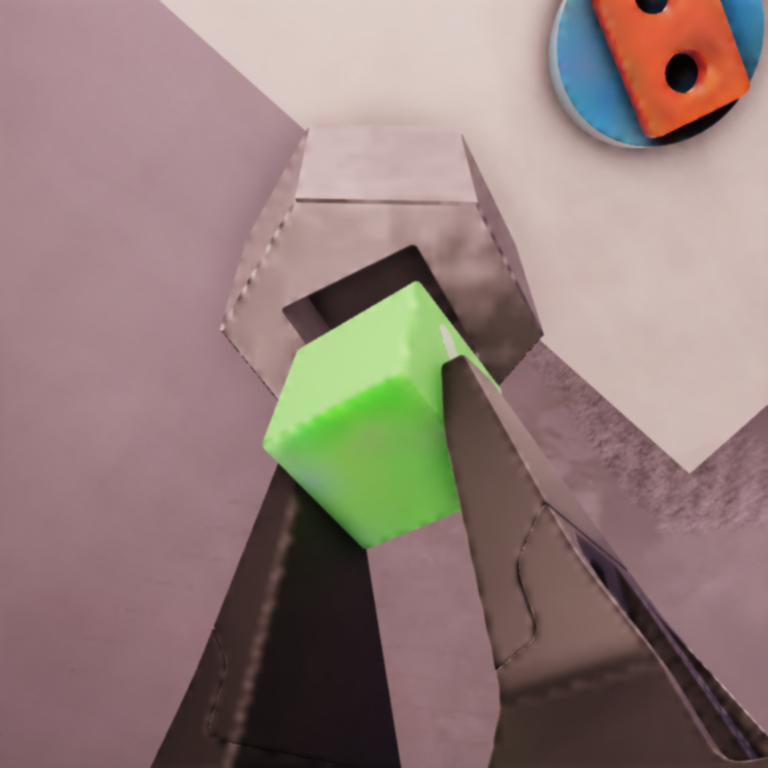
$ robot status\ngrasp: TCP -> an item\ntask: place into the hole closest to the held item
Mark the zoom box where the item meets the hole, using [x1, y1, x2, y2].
[170, 110, 590, 530]
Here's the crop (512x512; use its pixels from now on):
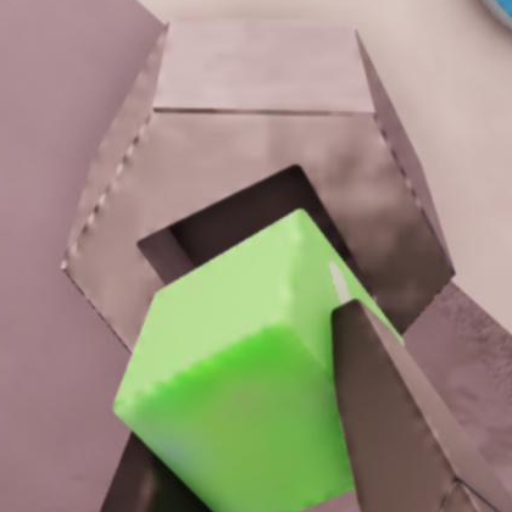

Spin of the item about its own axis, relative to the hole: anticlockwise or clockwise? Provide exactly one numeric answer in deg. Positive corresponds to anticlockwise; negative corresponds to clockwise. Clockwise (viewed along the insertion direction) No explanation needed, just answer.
7.8

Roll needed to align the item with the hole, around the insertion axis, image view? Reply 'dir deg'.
cw 7.8

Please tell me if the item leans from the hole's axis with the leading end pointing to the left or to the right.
right

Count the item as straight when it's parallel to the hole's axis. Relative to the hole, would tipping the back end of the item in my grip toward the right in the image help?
Yes

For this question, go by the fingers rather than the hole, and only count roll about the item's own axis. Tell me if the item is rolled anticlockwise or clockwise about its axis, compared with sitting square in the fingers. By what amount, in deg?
1.4 deg anticlockwise

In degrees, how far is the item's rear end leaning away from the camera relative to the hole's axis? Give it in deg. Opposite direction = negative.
-1.7

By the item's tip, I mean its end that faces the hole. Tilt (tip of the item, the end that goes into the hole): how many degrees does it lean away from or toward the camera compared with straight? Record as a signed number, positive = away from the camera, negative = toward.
1.7°
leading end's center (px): [279, 316]
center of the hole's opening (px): [259, 272]
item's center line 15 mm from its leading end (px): [268, 379]
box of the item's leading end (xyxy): [153, 204, 406, 411]
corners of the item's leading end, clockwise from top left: [153, 291], [302, 204], [406, 341], [260, 411]
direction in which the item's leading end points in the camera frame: [0.12, -0.58, 0.80]
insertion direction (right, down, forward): [-0.01, -0.61, 0.79]
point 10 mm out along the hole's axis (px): [259, 308]
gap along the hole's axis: 16.6 mm
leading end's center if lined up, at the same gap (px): [260, 333]
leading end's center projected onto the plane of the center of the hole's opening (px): [277, 255]
